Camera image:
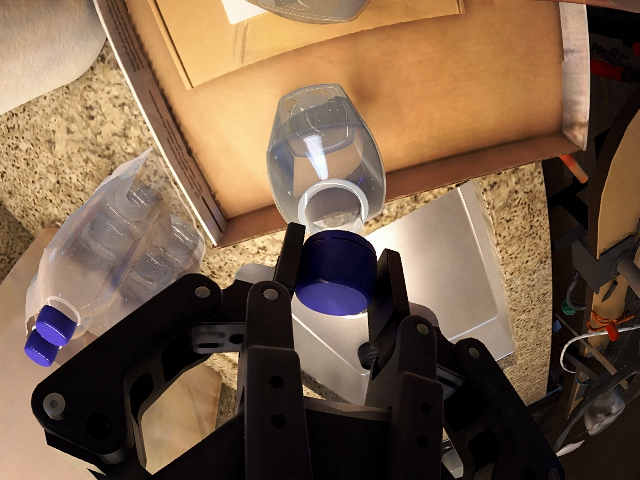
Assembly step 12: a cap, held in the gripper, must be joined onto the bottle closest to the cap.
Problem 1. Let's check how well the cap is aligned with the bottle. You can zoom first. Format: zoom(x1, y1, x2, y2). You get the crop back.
zoom(270, 170, 420, 320)
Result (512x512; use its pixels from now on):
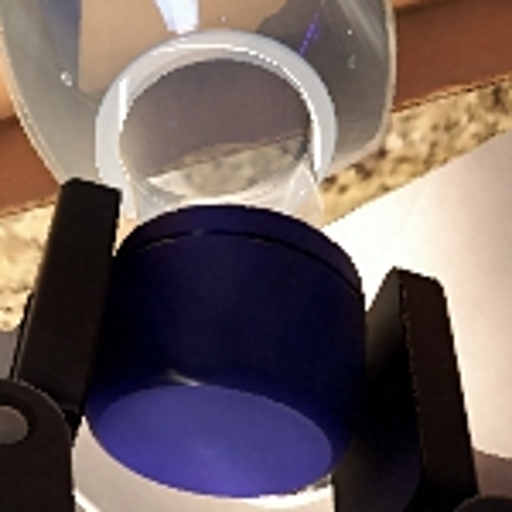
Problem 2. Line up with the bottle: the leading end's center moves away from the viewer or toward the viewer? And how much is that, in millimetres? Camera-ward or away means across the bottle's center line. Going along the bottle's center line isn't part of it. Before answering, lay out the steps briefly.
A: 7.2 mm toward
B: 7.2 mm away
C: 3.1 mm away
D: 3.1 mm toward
Leading end at (237, 282), bottle at (230, 221)
Gap along the axis ≈ 7.9 mm
Pushed straight on, it lands at (230, 241)
Its miss has a component of 20.2 px away from the viewer
Scale that way ≈ 6.47 px/mm
Offset = 20.2 / 6.47 = 3.1 mm
So: D
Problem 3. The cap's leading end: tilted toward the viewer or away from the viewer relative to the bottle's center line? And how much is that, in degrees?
13° toward
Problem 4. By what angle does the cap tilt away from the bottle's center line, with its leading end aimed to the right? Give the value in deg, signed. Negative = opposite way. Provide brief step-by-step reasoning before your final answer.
Leading end at (237, 282)
20 mm back along its center line: (216, 429)
If it were straight, that would be at (257, 402)
The difference has a component of 45.8 px to the left
At about 9.37 px/mm, that's 45.8 / 9.37 = 4.9 mm
Its tail end leans asin(4.9 / 20) = 14° that way, so its leading end points to the right
So: 14
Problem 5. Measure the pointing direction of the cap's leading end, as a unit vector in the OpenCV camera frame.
[0.15, -0.78, 0.61]
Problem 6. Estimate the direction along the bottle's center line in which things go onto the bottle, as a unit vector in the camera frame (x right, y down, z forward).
[-0.06, -0.60, 0.80]
